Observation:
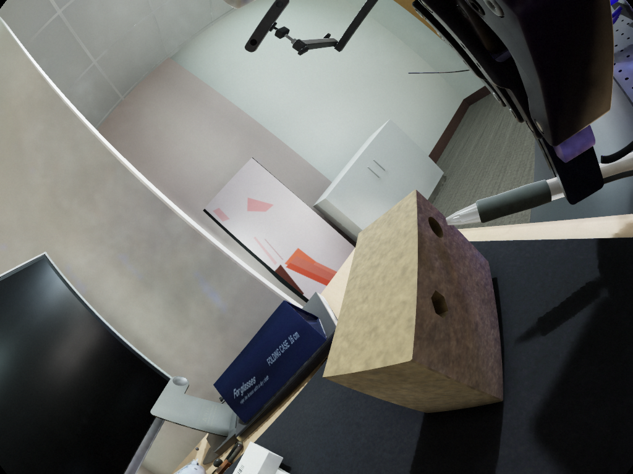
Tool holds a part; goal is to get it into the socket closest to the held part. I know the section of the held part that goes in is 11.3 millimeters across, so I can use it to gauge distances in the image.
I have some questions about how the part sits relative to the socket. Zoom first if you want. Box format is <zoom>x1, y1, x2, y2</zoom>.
<zoom>410, 160, 530, 280</zoom>
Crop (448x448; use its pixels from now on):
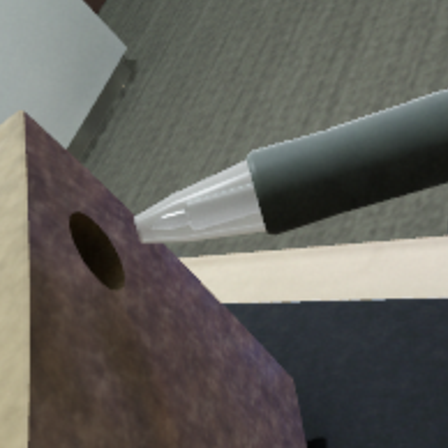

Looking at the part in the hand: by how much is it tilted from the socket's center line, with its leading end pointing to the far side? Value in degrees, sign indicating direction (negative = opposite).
-11

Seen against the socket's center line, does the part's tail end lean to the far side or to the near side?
far side

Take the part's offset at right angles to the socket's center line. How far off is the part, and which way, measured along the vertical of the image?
1 mm toward the bottom

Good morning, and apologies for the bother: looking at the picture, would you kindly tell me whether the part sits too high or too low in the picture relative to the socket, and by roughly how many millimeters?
Too low, by 1 mm

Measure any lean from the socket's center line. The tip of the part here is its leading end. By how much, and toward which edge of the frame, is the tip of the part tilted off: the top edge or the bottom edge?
17° toward the top edge

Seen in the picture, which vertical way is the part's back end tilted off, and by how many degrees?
Down, 17°

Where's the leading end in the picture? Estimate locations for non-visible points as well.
(138, 229)

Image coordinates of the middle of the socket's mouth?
(97, 250)

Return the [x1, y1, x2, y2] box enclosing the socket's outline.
[69, 211, 124, 291]

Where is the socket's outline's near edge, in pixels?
(83, 260)

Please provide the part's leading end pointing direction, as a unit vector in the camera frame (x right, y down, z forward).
[-0.77, 0.25, 0.58]

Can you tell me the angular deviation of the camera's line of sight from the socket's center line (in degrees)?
68°

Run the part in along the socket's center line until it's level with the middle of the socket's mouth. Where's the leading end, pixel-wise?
(97, 257)

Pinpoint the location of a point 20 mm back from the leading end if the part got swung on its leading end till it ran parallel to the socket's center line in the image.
(256, 149)

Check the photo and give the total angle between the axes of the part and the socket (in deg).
20°
